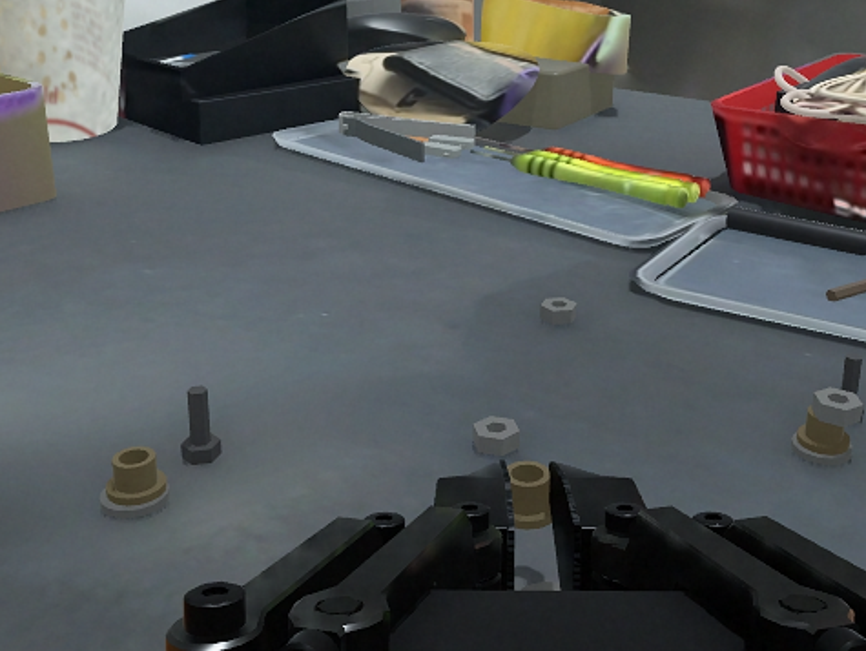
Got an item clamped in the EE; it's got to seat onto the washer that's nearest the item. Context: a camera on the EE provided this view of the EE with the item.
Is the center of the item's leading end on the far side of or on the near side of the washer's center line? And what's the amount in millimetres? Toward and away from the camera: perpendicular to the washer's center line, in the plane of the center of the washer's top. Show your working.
Bottom at (526, 510), washer at (549, 606)
Gap along the axis ≈ 15.9 mm
Pushed straight on, it lands at (524, 573)
Its miss has a component of 31.2 px to the far side
Scale that way ≈ 3.01 px/mm
Offset = 31.2 / 3.01 = 10.4 mm
Final answer: far side, 10.4 mm

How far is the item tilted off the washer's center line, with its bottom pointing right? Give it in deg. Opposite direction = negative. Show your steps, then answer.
Bottom at (526, 510)
10 mm back along its center line: (527, 469)
If it were straight, that would be at (527, 469)
The difference has a component of 0.5 px left
At about 4.76 px/mm, that's 0.5 / 4.76 = 0.1 mm
Its tail end leans asin(0.1 / 10) = 1° that way, so its bottom points right
Final answer: 1

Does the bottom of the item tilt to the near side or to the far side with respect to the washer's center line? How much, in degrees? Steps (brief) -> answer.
If it were straight, the item would be seen about 57° from end-on
It's seen about 56° from end-on
Its tail end leans 57 - 56 = 1° to the near side, so its bottom points to the far side
Final answer: far side, 1°

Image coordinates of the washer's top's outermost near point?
(549, 632)

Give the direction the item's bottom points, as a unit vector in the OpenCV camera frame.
[-0.02, 0.95, 0.32]

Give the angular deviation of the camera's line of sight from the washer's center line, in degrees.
52°

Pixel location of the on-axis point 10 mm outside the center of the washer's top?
(551, 565)

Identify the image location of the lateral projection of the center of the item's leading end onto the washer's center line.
(552, 540)
